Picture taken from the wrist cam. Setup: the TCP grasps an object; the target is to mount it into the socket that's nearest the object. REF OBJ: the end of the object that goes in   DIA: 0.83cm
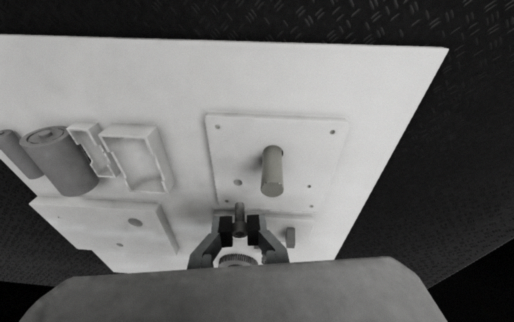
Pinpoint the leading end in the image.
[239, 204]
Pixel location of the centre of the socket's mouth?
[237, 182]
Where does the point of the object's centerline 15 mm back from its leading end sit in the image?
[239, 219]
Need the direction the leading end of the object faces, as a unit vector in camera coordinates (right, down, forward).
[-0.07, -0.66, 0.75]
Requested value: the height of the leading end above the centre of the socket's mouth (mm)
25.0
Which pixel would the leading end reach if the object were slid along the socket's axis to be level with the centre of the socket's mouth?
[243, 184]
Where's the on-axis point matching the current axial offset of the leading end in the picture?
[233, 202]
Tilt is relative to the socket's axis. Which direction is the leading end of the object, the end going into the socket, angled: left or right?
left
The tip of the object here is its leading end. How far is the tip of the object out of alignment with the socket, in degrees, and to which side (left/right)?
8 degrees, left
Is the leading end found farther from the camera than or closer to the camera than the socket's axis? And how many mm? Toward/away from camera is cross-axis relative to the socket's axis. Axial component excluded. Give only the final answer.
1.3 mm farther
